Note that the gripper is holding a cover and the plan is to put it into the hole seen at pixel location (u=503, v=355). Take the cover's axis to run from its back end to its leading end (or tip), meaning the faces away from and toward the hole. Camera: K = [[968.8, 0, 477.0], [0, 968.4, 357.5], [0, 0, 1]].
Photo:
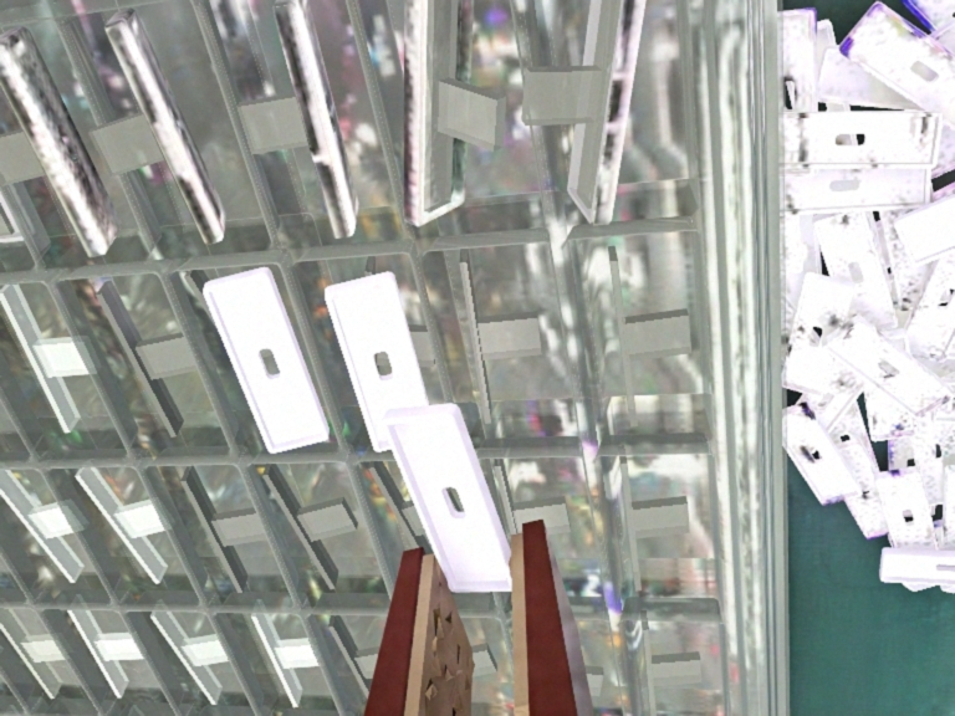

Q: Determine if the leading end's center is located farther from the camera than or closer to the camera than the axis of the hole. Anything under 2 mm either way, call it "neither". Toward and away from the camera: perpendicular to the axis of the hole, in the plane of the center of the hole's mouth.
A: farther
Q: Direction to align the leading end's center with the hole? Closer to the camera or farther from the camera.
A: closer
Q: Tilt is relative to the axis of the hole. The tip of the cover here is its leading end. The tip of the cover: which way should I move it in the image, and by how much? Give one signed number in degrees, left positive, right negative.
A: 4°
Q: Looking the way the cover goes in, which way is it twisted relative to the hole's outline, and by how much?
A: Counterclockwise, 6°
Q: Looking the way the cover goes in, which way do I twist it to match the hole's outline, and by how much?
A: Clockwise, 6°
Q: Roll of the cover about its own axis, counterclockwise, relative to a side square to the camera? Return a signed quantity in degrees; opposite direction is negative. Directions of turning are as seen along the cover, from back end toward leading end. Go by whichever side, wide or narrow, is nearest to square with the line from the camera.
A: 34
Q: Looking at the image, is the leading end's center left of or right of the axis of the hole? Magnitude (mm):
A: left, 1.1 mm
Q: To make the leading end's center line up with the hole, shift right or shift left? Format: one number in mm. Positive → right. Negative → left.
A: 1.1
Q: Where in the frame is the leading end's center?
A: (456, 496)
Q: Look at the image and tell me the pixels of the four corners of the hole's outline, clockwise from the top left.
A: (418, 253), (548, 242), (581, 447), (466, 450)
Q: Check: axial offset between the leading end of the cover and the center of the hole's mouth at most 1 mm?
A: no
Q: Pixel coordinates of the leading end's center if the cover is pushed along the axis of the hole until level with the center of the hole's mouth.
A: (482, 407)
